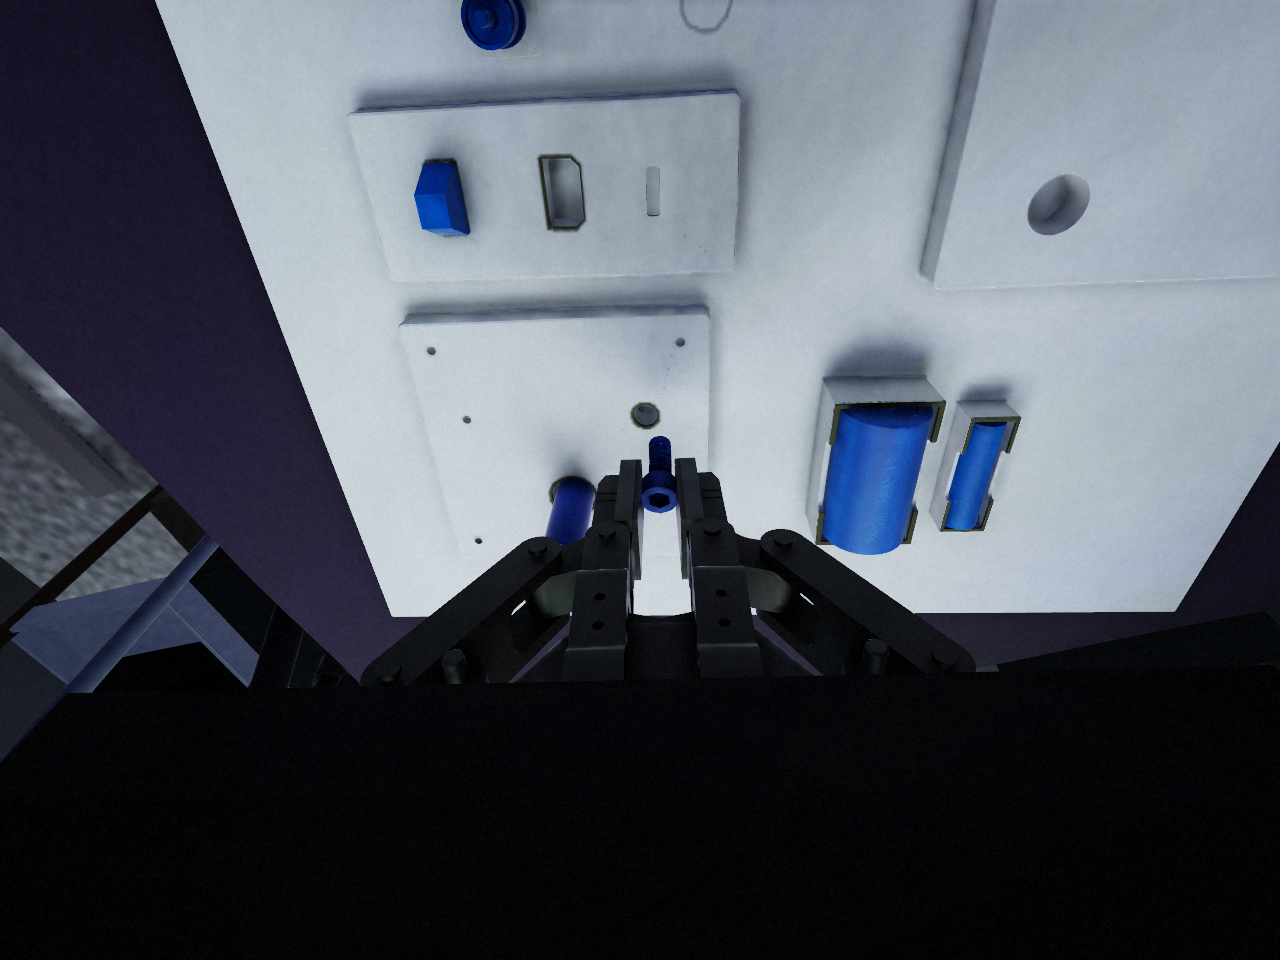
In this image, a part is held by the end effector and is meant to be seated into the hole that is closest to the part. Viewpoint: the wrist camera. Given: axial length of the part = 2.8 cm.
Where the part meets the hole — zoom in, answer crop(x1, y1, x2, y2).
crop(580, 360, 720, 500)
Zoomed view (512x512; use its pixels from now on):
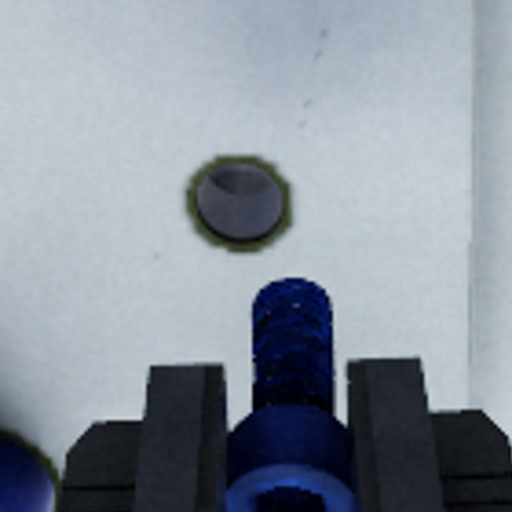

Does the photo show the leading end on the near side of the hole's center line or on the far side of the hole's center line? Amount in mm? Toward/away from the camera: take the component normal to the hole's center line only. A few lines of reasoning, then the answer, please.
Leading end at [291, 304], hole at [240, 204]
Gap along the axis ≈ 20.0 mm
Pushed straight in, it lands at [293, 203]
Its miss has a component of 3.0 px to the near side
Scale that way ≈ 8.39 px/mm
Offset = 3.0 / 8.39 = 0.4 mm
=> Near side, 0.4 mm

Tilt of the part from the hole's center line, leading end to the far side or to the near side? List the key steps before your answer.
If it were straight, the part would be seen about 32° from end-on
It's seen about 41° from end-on
Its tail end leans 41 - 32 = 9° to the far side, so its leading end points to the near side
=> Near side

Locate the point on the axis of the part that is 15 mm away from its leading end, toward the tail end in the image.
[291, 411]

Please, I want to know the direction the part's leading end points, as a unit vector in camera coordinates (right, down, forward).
[0.03, -0.70, 0.71]
